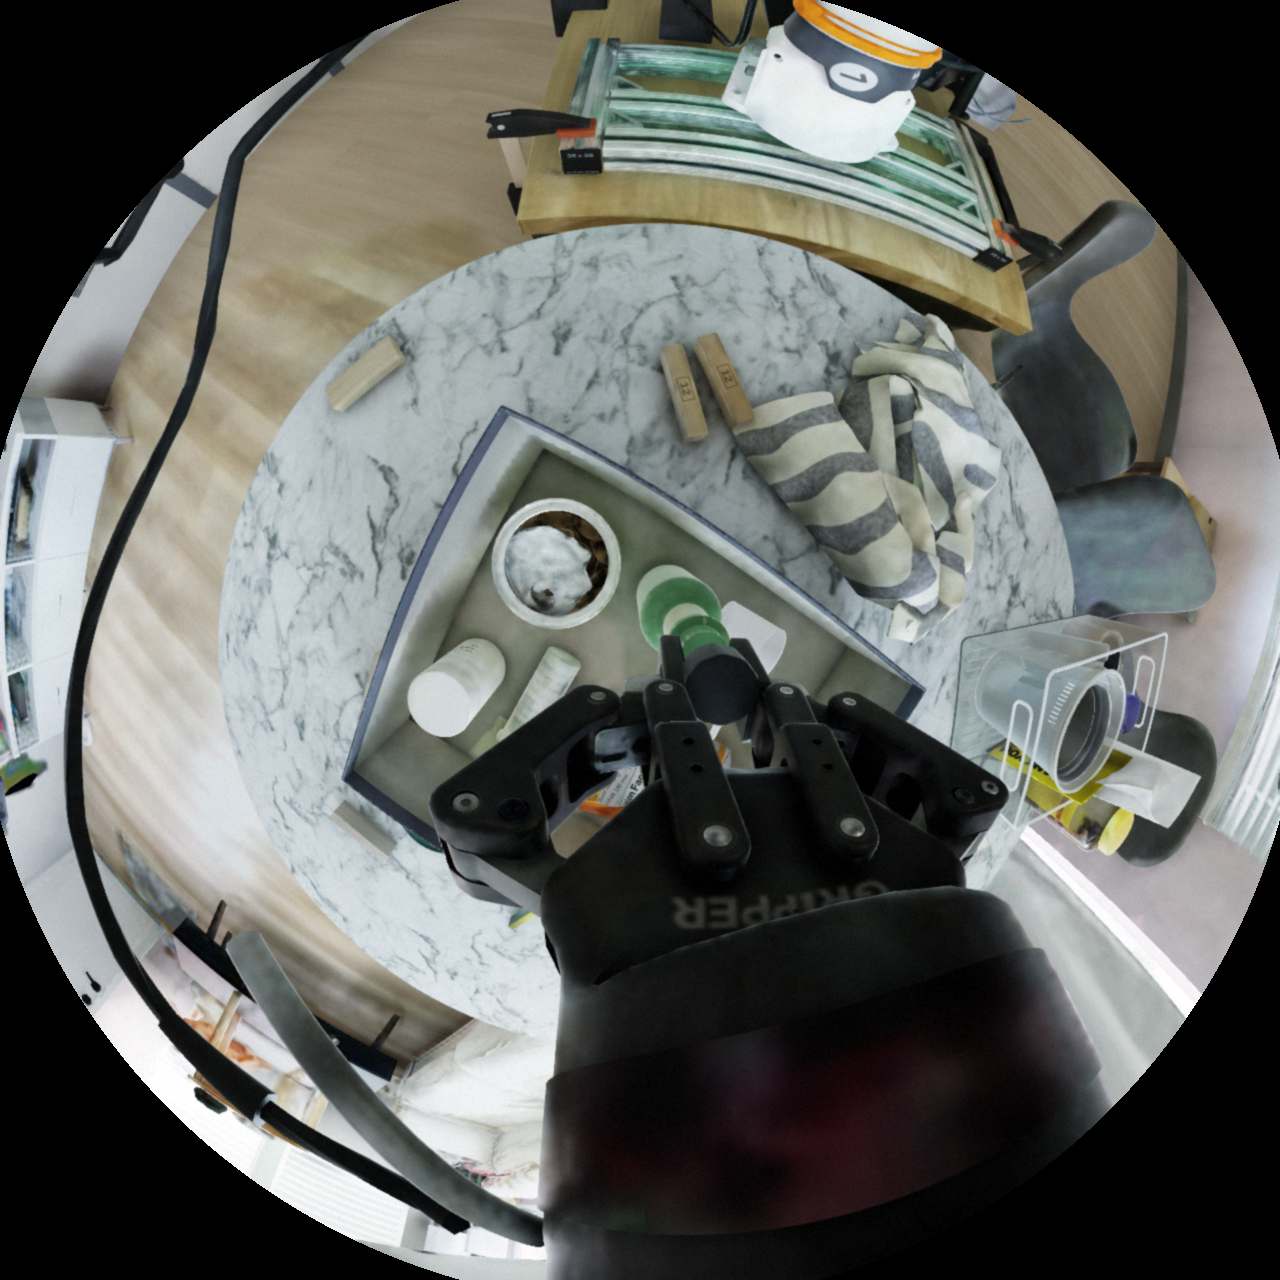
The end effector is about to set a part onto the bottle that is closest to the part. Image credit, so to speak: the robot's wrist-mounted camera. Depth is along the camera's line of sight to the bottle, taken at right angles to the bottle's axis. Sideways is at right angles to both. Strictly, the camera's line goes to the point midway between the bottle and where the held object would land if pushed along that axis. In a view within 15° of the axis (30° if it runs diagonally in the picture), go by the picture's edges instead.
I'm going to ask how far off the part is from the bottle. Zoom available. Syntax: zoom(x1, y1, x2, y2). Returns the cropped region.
zoom(620, 580, 770, 730)
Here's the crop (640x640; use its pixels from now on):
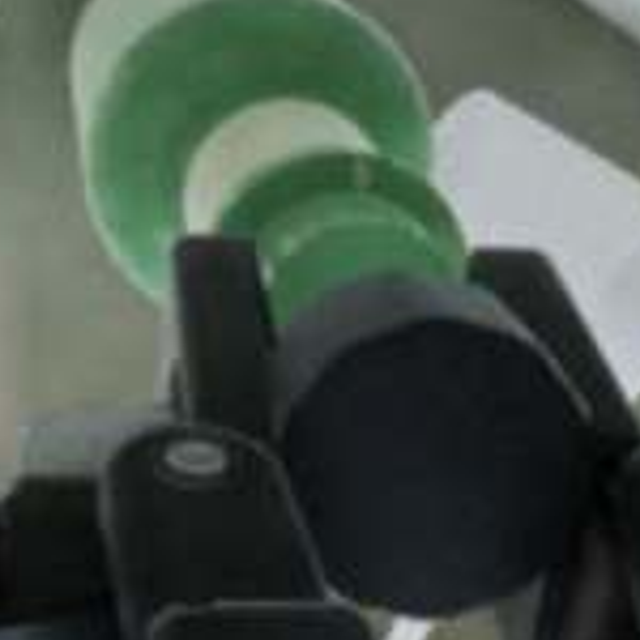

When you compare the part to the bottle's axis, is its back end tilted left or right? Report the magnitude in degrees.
0.7 degrees left

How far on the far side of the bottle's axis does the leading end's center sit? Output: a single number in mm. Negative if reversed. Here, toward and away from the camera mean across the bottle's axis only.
-5.2

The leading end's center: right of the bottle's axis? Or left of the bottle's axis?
Left

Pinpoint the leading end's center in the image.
[399, 411]

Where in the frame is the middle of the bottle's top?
[363, 328]

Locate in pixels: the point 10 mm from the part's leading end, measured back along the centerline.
[423, 455]

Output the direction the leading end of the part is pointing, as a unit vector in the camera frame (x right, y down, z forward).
[-0.01, -0.24, 0.97]

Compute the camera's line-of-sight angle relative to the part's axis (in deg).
20.8

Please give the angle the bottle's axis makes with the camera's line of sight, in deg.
18.4

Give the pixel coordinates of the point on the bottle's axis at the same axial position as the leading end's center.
[441, 460]
